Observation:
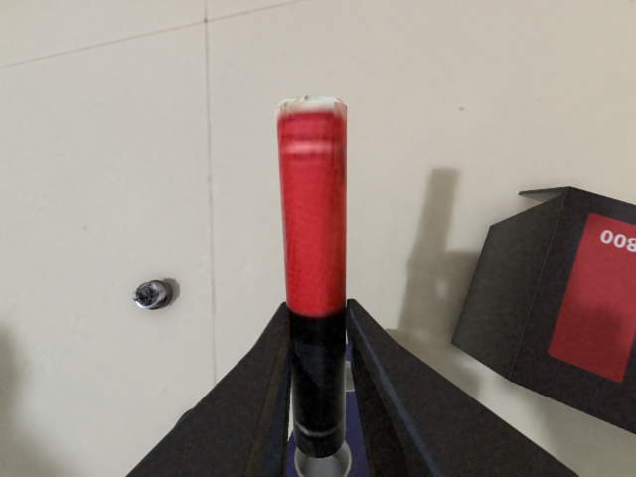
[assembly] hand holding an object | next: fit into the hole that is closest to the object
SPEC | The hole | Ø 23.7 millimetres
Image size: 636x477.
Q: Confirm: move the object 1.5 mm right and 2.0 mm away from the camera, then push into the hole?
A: Yes. It's already straight, so go ahead.
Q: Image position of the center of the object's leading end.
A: (319, 435)
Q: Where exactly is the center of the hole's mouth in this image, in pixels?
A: (322, 456)
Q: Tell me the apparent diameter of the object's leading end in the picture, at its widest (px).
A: 50
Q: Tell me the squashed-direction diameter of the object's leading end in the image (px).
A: 48
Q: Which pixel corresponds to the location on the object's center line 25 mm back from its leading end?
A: (318, 387)
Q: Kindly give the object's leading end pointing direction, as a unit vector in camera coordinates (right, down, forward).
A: [0.02, 0.97, 0.26]
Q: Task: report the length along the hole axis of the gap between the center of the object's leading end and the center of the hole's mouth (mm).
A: 15.1
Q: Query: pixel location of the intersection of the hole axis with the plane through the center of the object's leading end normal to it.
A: (322, 430)
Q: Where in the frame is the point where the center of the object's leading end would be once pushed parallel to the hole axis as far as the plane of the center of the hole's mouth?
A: (319, 460)
